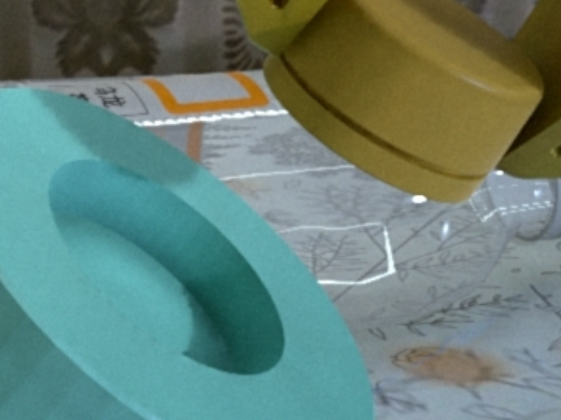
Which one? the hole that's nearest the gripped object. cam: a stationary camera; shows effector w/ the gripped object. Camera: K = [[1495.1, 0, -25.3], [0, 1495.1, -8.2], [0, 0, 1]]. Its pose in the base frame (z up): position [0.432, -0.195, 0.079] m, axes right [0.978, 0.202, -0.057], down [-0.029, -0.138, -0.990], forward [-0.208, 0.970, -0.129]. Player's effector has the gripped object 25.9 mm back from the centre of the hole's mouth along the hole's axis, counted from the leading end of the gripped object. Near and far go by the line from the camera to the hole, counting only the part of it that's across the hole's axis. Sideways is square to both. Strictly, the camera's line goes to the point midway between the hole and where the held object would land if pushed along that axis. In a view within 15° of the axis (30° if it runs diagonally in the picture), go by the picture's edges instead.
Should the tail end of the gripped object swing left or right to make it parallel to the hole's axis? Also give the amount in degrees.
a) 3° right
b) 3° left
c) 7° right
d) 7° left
c
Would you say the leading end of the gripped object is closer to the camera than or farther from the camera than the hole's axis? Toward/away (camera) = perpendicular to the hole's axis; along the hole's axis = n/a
Farther
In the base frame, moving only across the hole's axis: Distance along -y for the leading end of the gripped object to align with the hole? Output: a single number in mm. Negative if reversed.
+11.3
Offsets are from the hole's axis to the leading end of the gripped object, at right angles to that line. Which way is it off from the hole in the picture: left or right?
Right
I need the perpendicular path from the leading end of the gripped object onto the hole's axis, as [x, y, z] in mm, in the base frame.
[-8.5, -11.3, 4.6]
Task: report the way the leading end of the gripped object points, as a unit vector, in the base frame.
[-0.53, 0.16, -0.83]
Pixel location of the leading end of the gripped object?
(366, 126)
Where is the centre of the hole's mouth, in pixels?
(167, 261)
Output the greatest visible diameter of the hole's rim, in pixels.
293
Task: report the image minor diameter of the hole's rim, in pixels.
125
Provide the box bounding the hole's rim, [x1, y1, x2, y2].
[48, 159, 284, 374]
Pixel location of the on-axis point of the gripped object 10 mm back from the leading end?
(410, 61)
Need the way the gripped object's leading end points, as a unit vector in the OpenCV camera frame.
[-0.44, 0.82, 0.37]
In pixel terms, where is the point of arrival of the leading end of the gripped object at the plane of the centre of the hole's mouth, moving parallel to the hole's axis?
(241, 268)
